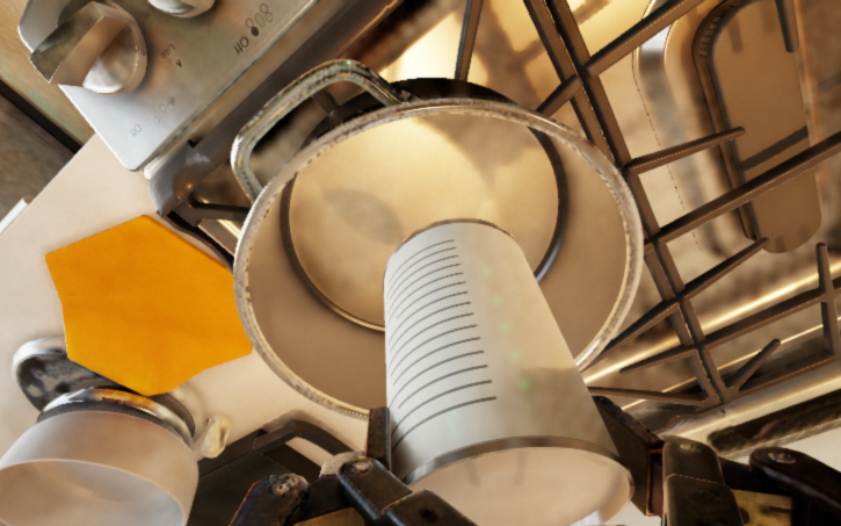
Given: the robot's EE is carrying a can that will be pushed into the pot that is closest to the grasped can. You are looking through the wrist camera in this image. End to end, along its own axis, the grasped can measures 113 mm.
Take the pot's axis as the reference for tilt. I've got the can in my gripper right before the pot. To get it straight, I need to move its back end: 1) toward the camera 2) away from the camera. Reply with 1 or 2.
1

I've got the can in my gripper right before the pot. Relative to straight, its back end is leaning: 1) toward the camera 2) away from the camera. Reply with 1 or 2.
2

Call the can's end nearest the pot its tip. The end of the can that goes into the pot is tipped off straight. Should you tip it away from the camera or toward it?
away

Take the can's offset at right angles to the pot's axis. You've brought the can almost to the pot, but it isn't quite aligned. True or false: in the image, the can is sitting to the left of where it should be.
False

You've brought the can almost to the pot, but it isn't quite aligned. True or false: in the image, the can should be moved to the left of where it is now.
True

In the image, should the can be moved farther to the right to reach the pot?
No

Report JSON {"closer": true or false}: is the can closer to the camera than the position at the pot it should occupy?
{"closer": true}

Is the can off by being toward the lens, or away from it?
Toward the lens, 21.3 mm.

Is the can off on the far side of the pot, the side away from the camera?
No
